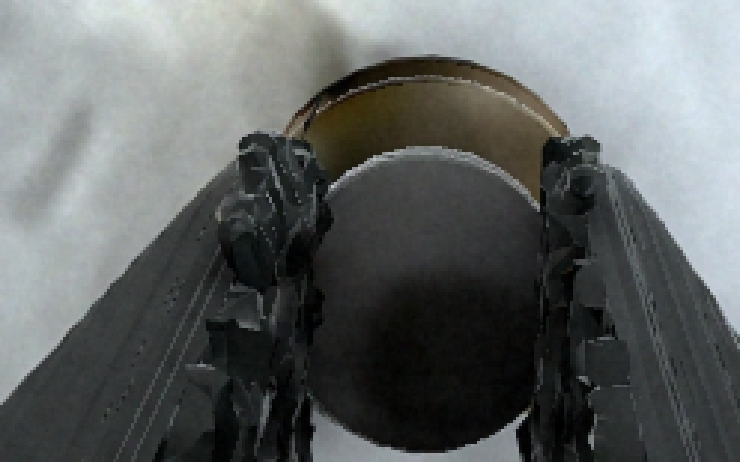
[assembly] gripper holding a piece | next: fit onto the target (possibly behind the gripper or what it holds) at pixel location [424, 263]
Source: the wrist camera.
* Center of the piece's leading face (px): (426, 288)
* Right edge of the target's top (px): (610, 269)
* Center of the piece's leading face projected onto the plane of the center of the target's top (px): (427, 261)
